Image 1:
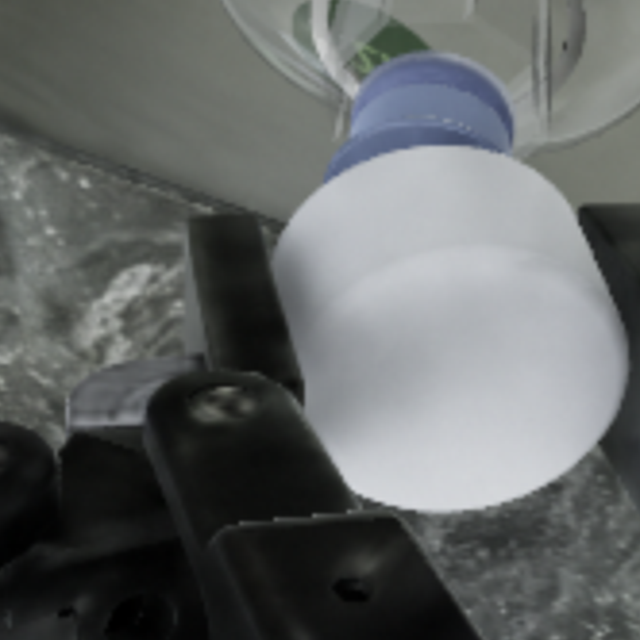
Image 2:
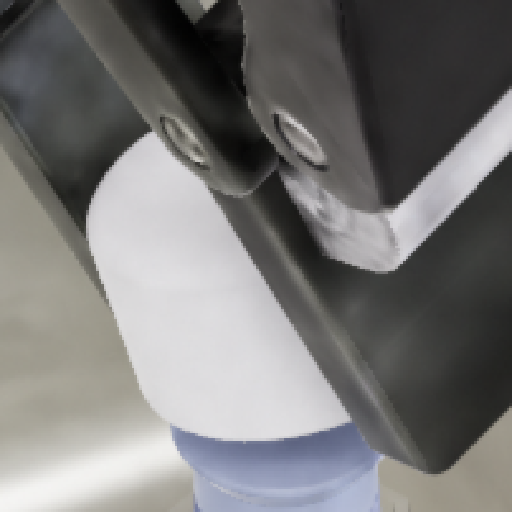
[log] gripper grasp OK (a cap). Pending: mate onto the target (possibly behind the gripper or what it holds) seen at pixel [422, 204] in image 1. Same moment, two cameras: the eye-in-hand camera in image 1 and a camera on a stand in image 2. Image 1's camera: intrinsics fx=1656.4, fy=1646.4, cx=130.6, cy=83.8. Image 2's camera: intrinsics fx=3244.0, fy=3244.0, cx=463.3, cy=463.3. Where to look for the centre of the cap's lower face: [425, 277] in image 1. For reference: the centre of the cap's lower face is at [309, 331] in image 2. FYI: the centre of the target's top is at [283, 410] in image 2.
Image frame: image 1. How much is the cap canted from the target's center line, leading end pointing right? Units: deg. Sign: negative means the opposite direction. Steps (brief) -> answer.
Leading end at [425, 277]
10 mm back along its center line: [445, 340]
If it were straight, that would be at [416, 347]
The difference has a component of 27.4 px right
At about 10.66 px/mm, that's 27.4 / 10.66 = 2.6 mm
Its back end leans asin(2.6 / 10) = 15° that way, so its leading end points left
Answer: -15
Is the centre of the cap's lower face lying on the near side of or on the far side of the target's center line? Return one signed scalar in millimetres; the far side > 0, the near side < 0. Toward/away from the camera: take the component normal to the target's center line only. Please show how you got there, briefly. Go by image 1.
Image 1: leading end at [425, 277], target at [422, 204]
Image 2: leading end at [309, 331], target at [283, 410]
Let g be the gap along the axis, d the offset away from image 1's camera, and s the offset to the right in image 1
s ≈ 1.2 mm
In image 1 it looks 7.3 mm out along the axis: 0.64 g + 0.77 d = 7.3
In image 2 it looks 2.6 mm across the axis (right is positive): 0.78 d - 0.62 s = 2.6
Solving: g = 6.2 mm, d = 4.3 mm
Answer: 4.3
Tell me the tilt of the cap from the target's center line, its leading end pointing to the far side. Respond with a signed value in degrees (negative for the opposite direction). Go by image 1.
7
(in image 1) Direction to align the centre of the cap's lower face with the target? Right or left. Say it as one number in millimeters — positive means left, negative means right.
1.2
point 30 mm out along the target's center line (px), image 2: [274, 150]
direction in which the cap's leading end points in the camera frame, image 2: [0.25, 0.77, 0.59]
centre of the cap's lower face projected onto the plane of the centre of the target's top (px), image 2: [311, 382]
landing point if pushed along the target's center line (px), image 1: [430, 237]
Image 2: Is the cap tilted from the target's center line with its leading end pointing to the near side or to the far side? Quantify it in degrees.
near side, 8°
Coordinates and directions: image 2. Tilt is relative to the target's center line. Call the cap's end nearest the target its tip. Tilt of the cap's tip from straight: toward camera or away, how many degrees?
Toward, 8°
